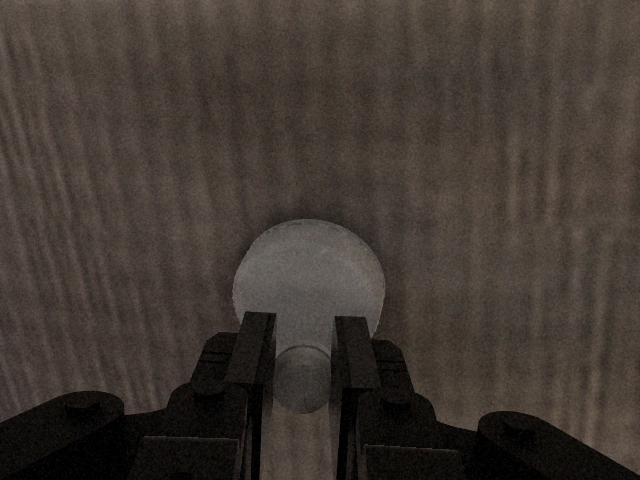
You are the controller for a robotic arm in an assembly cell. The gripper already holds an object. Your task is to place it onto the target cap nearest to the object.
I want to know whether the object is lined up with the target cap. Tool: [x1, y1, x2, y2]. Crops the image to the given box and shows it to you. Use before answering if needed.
[190, 130, 470, 410]
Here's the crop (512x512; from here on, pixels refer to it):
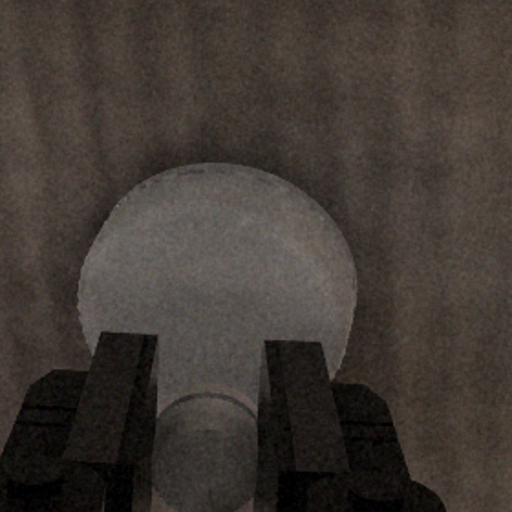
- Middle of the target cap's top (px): (207, 326)
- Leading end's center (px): (207, 434)
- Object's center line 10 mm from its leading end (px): (205, 474)
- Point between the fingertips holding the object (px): (206, 438)
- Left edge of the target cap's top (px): (79, 280)
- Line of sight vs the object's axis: 27°

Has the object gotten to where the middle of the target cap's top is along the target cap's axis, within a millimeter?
No
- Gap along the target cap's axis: 21.0 mm
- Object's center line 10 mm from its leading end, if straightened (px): (190, 485)
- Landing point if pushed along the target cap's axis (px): (238, 342)
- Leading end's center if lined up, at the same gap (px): (173, 416)

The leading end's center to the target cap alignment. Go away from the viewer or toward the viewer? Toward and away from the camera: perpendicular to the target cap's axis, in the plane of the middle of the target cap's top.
Toward

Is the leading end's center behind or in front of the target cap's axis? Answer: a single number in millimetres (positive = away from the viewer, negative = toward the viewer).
0.7

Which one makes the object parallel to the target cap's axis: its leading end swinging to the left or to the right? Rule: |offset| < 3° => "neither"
Right

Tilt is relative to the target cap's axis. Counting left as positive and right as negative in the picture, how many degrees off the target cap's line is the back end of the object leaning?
-6°

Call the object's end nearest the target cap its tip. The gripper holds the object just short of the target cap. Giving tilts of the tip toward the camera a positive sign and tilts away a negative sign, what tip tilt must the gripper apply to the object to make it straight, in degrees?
+12°
